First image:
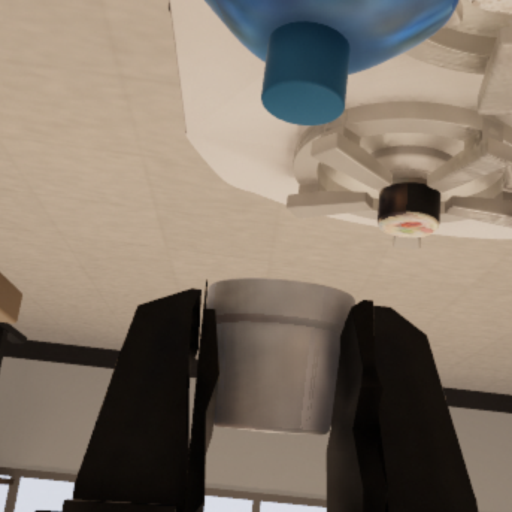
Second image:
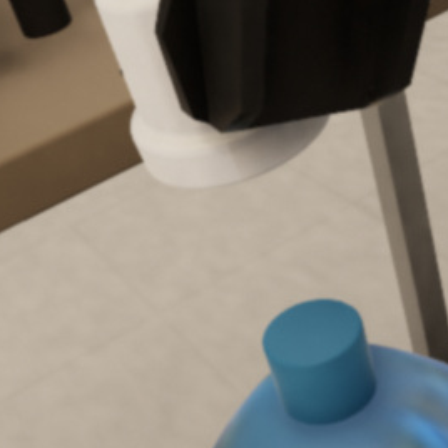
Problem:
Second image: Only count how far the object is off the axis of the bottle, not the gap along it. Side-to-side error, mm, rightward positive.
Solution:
-2 mm
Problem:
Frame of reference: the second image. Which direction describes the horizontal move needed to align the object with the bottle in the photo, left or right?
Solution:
Right
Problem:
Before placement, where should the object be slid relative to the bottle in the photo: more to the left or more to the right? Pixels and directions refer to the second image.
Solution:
It should be slid more to the right.
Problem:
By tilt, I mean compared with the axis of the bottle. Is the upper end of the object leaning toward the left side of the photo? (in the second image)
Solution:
Yes
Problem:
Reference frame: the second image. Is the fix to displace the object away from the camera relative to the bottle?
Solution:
Yes
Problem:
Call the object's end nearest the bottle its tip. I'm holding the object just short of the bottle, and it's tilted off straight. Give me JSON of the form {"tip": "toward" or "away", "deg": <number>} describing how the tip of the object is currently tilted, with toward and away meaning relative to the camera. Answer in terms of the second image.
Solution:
{"tip": "away", "deg": 3}
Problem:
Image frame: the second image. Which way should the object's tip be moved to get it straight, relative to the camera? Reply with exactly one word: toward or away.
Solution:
toward
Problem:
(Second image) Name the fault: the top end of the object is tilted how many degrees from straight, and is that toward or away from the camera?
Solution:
3 degrees toward the camera
